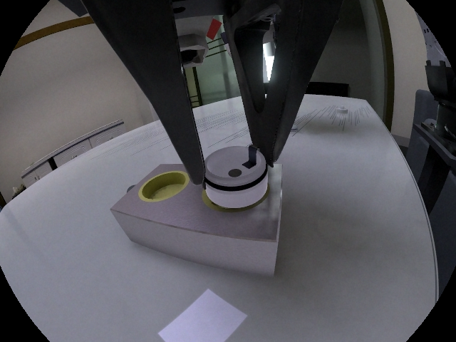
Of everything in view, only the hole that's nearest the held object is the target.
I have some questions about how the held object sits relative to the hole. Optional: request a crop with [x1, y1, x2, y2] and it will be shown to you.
[160, 110, 300, 250]
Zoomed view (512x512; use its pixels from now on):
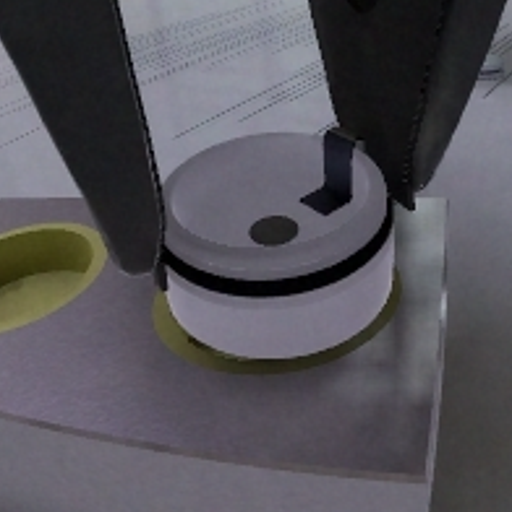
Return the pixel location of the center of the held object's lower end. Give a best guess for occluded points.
(278, 276)
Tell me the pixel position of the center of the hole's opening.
(275, 289)
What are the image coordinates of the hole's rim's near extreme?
(285, 359)
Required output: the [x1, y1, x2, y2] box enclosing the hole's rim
[170, 234, 383, 360]
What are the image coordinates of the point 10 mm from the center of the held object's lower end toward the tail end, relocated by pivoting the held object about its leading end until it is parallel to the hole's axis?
(267, 203)
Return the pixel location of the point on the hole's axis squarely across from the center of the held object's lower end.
(270, 256)
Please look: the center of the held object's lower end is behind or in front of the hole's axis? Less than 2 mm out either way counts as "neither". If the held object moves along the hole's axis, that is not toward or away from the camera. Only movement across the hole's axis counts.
in front
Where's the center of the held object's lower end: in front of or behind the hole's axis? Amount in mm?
in front, 4.8 mm
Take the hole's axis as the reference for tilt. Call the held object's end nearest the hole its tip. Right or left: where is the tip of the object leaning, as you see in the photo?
left
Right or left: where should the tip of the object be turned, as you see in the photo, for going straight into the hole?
right
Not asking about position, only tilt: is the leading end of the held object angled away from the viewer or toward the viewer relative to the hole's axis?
away
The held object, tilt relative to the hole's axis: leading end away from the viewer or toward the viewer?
away
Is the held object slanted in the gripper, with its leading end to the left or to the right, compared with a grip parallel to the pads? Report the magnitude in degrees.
left, 0.1°
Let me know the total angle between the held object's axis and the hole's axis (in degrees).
7.9°
